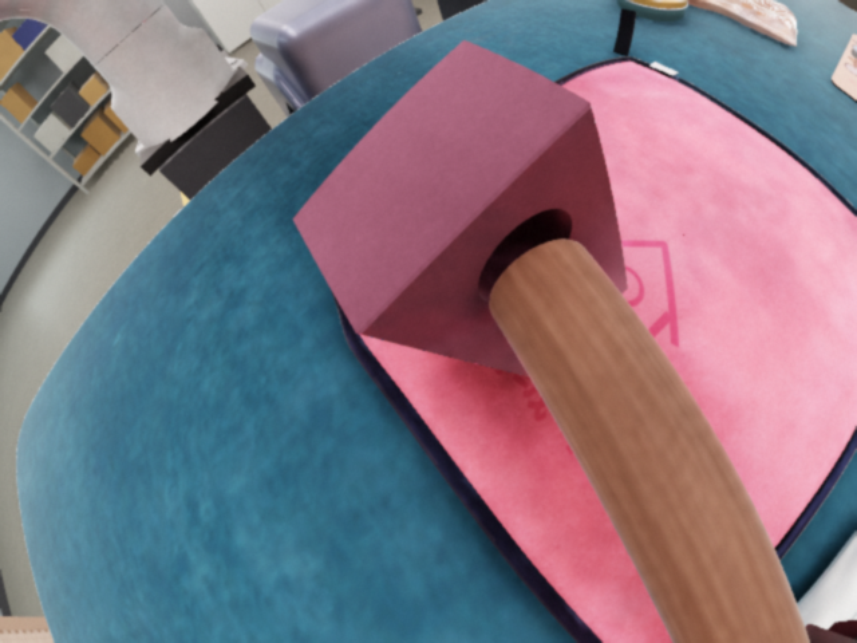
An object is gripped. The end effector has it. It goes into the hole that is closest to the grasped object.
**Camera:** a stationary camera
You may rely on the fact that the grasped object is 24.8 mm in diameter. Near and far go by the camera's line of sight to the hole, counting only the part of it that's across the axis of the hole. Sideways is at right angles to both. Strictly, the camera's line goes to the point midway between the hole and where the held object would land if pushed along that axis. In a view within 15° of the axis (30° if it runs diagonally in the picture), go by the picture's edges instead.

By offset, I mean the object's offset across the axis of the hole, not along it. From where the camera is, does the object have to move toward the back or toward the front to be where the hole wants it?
front
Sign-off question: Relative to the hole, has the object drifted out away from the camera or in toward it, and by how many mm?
Out away from the camera, 3.3 mm
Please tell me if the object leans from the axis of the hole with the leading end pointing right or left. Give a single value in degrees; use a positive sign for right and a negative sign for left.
6.7
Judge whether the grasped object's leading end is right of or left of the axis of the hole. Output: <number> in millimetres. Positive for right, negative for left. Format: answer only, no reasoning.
-1.6
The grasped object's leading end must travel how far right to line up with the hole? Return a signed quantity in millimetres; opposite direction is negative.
1.6
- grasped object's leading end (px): (533, 275)
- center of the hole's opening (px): (527, 258)
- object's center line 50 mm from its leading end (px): (664, 479)
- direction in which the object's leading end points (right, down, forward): [-0.41, -0.78, 0.48]
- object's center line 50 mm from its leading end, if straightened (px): (688, 458)
